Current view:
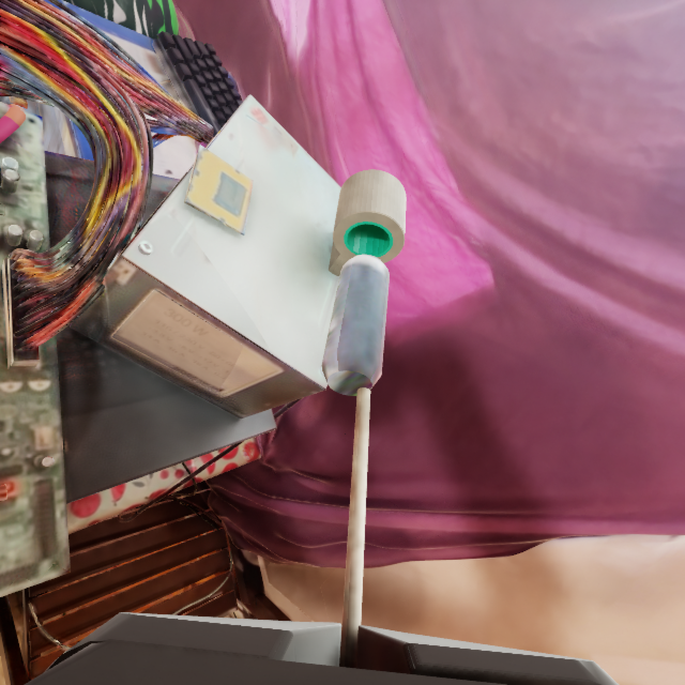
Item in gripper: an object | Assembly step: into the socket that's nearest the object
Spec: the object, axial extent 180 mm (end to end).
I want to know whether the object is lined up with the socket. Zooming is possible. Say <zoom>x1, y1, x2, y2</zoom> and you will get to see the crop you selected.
<zoom>190, 90, 580, 480</zoom>
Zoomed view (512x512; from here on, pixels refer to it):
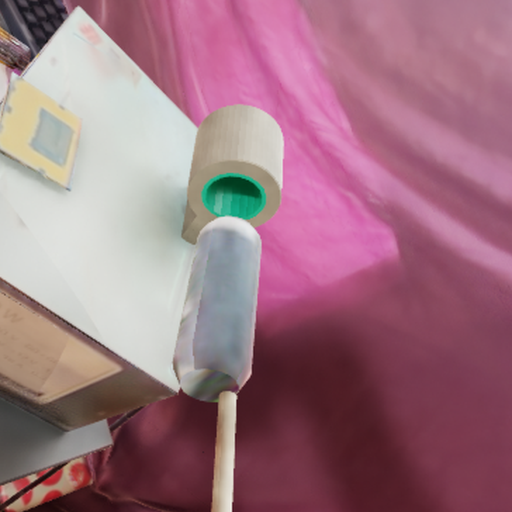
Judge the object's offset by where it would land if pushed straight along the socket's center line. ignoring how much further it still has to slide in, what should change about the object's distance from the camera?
make it farther
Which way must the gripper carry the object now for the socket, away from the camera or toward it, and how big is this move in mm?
Away from the camera, 15.3 mm.
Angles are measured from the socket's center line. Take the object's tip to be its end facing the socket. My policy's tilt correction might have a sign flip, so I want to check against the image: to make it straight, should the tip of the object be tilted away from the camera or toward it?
The tip should be tilted toward the camera.
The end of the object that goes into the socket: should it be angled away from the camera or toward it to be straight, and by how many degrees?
Toward the camera, 8°
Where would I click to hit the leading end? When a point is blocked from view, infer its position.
[230, 235]
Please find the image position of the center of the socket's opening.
[233, 198]
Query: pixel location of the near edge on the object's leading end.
[232, 213]
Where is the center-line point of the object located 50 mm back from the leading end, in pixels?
[218, 348]
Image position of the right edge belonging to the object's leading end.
[257, 237]
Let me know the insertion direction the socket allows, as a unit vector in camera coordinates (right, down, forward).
[0.10, -0.85, 0.52]
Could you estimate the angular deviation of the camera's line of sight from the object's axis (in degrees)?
40°
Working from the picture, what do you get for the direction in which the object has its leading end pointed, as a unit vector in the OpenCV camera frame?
[0.11, -0.77, 0.63]
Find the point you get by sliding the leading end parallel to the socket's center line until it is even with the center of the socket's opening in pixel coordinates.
[237, 168]
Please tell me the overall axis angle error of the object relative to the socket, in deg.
8°
